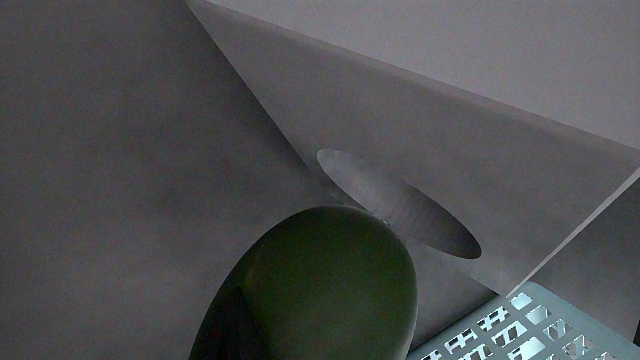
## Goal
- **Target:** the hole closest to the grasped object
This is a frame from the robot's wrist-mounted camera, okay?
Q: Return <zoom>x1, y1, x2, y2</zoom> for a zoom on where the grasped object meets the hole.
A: <zoom>210, 60, 510, 360</zoom>
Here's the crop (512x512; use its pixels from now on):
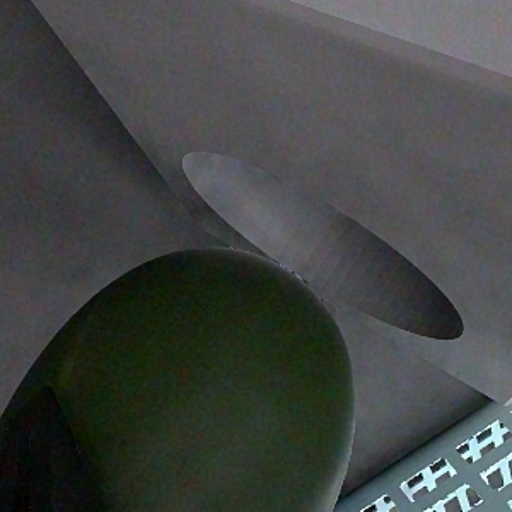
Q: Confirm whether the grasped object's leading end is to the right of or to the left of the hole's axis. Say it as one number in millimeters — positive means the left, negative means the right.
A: 1.6
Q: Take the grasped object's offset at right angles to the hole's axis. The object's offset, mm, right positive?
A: -1.6 mm
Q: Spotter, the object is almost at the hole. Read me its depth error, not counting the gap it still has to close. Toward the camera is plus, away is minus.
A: -7.5 mm
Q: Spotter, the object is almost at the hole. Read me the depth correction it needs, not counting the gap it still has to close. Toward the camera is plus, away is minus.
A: +7.5 mm
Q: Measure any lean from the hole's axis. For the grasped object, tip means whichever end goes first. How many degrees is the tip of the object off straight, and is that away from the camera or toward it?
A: 5°, toward the camera
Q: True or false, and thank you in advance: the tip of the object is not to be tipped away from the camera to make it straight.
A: False
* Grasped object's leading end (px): [287, 270]
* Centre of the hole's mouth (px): [311, 249]
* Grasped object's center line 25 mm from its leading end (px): [220, 372]
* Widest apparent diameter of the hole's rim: 329 px
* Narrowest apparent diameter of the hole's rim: 77 px
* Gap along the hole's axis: 4.9 mm
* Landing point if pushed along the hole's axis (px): [300, 251]
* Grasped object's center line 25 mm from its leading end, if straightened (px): [220, 372]
